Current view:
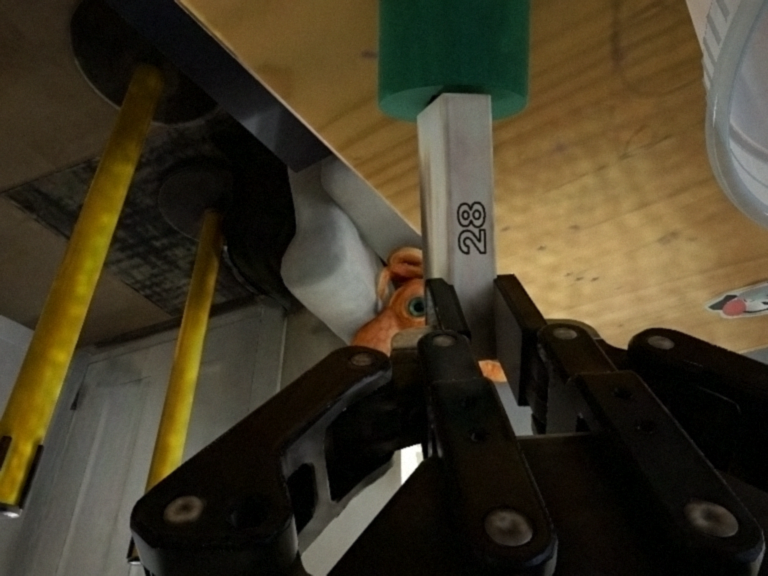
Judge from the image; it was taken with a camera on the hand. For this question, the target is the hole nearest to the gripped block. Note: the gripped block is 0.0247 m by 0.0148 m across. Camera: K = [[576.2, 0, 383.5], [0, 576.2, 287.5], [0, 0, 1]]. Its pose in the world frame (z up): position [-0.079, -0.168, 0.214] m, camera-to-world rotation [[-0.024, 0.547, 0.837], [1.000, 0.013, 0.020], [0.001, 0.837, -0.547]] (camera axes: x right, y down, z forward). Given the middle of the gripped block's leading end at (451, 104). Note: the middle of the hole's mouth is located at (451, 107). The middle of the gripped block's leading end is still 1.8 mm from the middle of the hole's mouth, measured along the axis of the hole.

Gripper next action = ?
Swing the gripped block's tail end 3° left, pivoting on its leading end. Turn it 11° counterclockwise, as seen from its tail end. Shift the gripped block 9.6 mm away from the camera. Then slide it straight in.
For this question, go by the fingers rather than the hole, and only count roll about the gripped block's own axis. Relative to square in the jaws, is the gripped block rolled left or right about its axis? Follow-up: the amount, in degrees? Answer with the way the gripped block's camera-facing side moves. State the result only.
right, 12°
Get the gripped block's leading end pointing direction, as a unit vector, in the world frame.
[-0.58, -0.06, -0.81]
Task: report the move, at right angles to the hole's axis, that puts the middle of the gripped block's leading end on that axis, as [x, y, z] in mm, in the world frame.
[7.7, 1.3, -5.5]
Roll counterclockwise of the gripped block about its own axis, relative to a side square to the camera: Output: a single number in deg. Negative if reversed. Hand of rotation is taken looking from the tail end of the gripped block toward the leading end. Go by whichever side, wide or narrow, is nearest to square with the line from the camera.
-21
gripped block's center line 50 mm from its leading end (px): (457, 272)
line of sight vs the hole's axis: 75°
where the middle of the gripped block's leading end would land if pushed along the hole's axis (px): (451, 98)
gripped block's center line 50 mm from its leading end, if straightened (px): (448, 272)
